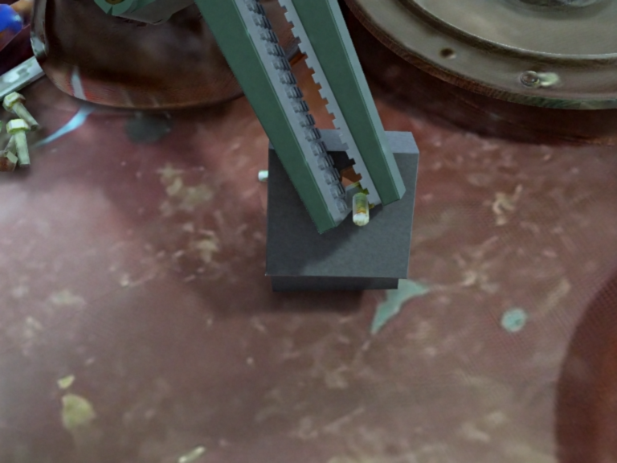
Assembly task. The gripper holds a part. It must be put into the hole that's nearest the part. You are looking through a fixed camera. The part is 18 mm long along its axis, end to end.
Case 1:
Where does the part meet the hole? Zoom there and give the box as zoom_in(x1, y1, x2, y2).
zoom_in(300, 120, 420, 240)
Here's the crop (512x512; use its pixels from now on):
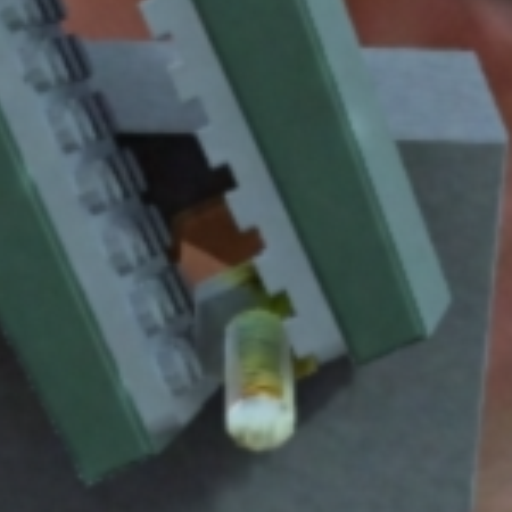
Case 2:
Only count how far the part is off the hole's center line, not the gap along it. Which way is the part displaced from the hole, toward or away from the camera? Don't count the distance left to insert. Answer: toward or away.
toward
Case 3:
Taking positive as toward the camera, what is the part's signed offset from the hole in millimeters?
+2 mm
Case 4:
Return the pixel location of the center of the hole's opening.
[249, 258]
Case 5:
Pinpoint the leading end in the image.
[255, 316]
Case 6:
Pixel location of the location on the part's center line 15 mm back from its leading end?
[270, 404]
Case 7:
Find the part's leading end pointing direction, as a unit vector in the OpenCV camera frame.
[-0.01, -0.39, 0.92]
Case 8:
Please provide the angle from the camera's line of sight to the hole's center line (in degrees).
22°
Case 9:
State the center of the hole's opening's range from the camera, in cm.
26.5 cm
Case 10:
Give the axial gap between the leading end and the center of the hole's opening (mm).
14 mm
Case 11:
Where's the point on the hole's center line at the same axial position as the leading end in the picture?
[265, 338]
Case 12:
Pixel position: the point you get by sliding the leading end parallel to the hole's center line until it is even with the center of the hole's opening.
[239, 237]
